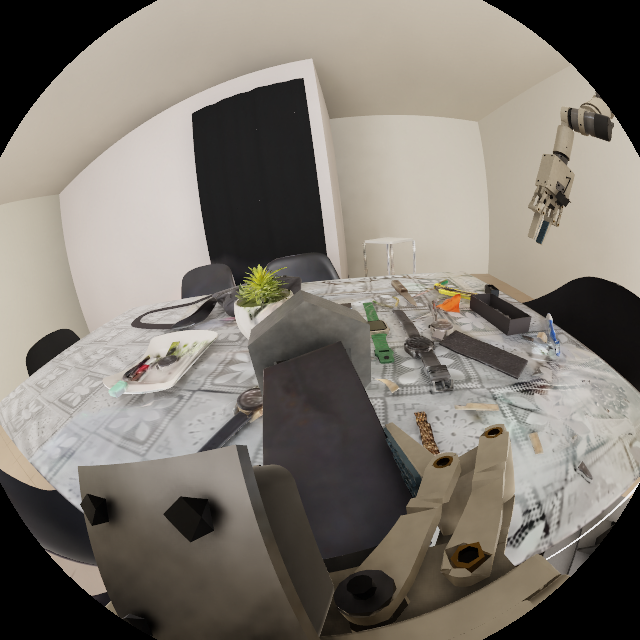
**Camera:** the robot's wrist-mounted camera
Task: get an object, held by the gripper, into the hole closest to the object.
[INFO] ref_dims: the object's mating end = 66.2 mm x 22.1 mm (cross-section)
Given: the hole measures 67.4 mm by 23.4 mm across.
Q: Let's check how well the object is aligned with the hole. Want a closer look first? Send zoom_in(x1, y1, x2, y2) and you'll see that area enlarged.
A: zoom_in(160, 300, 470, 610)
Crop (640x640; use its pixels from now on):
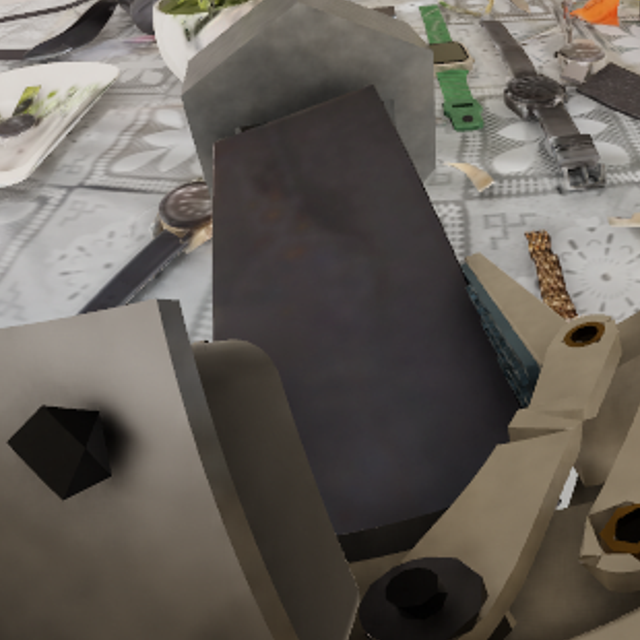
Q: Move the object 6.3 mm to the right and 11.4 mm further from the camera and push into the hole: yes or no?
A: No. Tilt the object's rear end 5° nearer to the camera, pivoting on its leading end. Roll it 13° clockwise, as seen from its rear end. Then make that move, and slide it straight in.
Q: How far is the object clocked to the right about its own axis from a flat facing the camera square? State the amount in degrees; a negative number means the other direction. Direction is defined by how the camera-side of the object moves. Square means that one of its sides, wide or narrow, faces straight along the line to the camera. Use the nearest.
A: -12
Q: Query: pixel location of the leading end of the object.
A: (301, 134)
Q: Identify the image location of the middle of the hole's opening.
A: (318, 137)
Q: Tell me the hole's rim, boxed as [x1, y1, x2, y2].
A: [234, 99, 396, 173]
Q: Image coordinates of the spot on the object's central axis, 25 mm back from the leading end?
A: (309, 176)
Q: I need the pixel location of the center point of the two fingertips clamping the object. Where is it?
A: (346, 327)
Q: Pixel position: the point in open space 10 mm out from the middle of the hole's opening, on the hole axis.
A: (321, 150)
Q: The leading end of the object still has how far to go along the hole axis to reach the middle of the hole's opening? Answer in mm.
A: 12.5 mm
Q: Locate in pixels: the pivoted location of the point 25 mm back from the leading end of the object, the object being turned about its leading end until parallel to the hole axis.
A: (309, 171)
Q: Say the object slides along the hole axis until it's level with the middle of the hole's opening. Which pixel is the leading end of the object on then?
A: (298, 118)
